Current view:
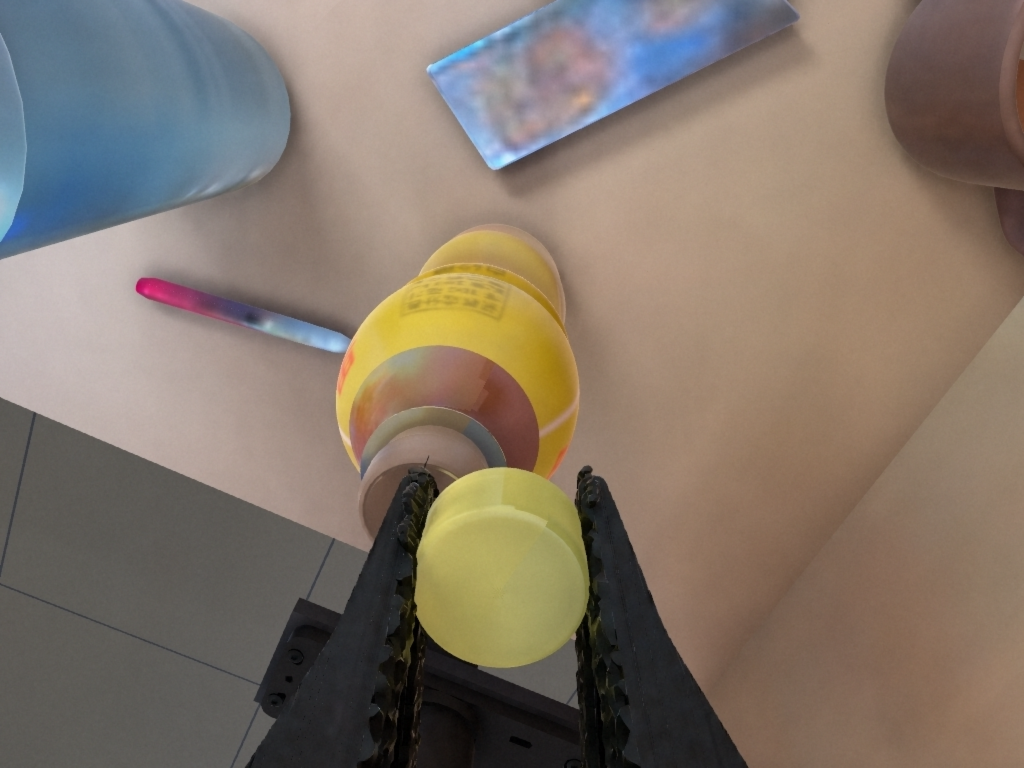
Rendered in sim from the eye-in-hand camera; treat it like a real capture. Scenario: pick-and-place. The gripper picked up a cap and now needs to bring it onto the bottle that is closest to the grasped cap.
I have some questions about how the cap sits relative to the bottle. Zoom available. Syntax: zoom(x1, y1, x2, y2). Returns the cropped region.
zoom(230, 300, 690, 760)
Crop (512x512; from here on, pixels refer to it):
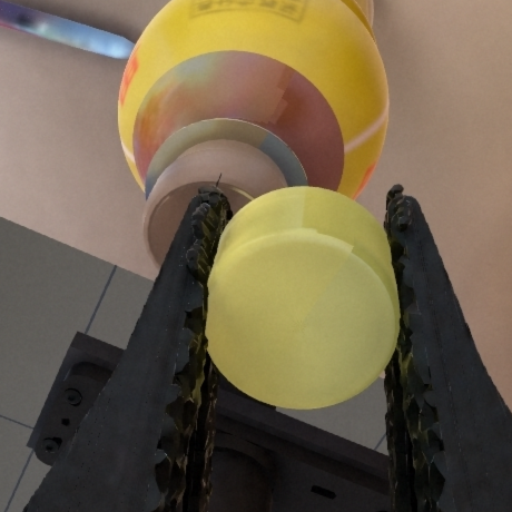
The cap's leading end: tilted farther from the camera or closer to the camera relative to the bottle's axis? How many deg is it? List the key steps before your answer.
If it were straight, the cap would be seen about 35° from end-on
It's seen about 28° from end-on
Its rear end leans 35 - 28 = 7° closer to the camera, so its leading end points farther from the camera
Final answer: 7° farther
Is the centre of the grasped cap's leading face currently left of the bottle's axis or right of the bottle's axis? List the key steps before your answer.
Leading end at [304, 270], bottle at [212, 239]
Gap along the axis ≈ 7.1 mm
Pushed straight on, it lands at [307, 246]
Its miss has a component of 94.1 px right
Scale that way ≈ 5.63 px/mm
Offset = 94.1 / 5.63 = 16.7 mm
Final answer: Right
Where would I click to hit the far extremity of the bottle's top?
[201, 296]
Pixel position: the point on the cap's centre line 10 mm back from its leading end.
[301, 301]
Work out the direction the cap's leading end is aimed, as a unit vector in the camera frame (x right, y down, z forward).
[0.03, -0.24, 0.97]
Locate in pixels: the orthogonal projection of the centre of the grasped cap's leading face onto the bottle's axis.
[204, 263]
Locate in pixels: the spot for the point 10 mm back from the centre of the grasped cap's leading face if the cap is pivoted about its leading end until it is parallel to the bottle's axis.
[300, 308]
